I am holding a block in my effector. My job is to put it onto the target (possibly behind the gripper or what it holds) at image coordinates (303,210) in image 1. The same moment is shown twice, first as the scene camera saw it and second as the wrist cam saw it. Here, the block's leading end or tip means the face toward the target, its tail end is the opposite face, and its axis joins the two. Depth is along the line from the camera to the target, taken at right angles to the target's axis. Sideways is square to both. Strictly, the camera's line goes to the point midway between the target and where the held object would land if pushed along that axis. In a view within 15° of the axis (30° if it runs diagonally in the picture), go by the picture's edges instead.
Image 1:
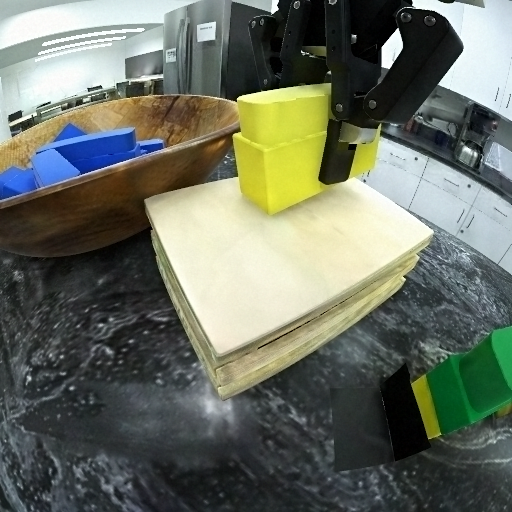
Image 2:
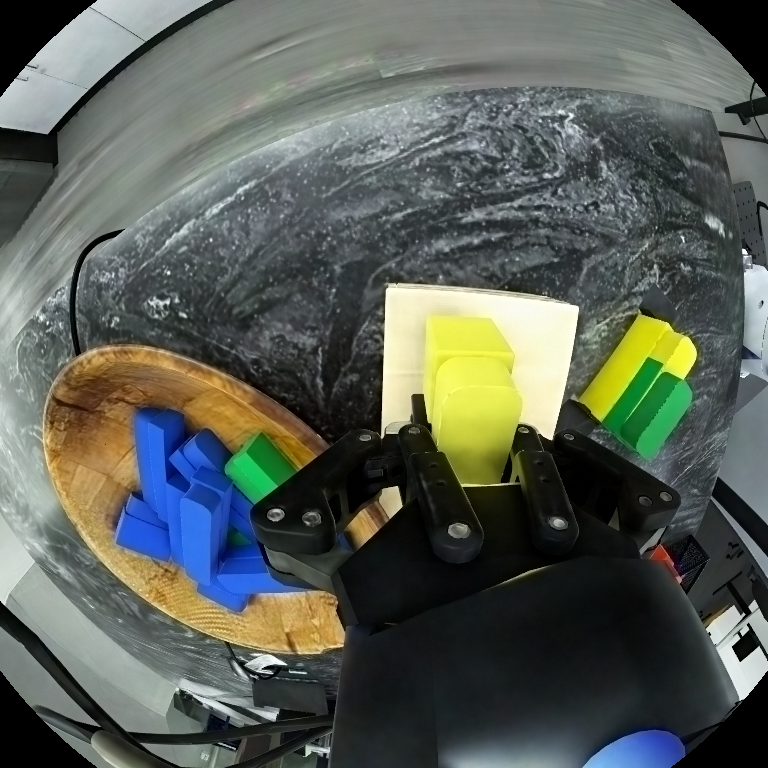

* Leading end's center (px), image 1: [314, 176]
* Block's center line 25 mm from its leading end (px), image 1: [316, 142]
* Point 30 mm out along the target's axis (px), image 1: [313, 162]
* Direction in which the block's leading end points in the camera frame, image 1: [0.09, 0.67, 0.74]
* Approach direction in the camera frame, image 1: [-0.08, 0.74, 0.67]
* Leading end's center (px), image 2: [451, 400]
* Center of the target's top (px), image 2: [473, 430]
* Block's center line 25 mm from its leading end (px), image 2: [457, 430]
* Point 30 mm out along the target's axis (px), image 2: [485, 457]
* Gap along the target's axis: 10.4 mm
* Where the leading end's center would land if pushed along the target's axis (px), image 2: [448, 393]
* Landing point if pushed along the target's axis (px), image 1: [311, 190]
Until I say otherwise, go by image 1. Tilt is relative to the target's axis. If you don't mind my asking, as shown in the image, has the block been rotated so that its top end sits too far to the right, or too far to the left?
Its top end sits 8° too far to the left.
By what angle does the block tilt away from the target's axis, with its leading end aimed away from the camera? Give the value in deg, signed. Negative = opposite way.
+8
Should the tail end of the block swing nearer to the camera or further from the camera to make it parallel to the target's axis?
Further
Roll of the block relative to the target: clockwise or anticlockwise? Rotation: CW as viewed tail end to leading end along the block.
Anticlockwise
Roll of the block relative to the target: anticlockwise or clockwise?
Anticlockwise
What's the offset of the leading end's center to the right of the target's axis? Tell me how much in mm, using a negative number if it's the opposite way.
+2.5
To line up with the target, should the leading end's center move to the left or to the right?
Left
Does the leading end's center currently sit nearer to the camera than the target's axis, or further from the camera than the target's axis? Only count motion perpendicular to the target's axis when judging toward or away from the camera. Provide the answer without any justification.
Further
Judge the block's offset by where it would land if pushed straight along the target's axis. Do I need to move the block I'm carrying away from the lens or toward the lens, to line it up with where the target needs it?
I need to move it toward the lens.
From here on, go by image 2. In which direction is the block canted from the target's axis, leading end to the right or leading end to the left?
Right
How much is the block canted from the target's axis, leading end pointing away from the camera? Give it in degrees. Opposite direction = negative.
-10
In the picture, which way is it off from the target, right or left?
left
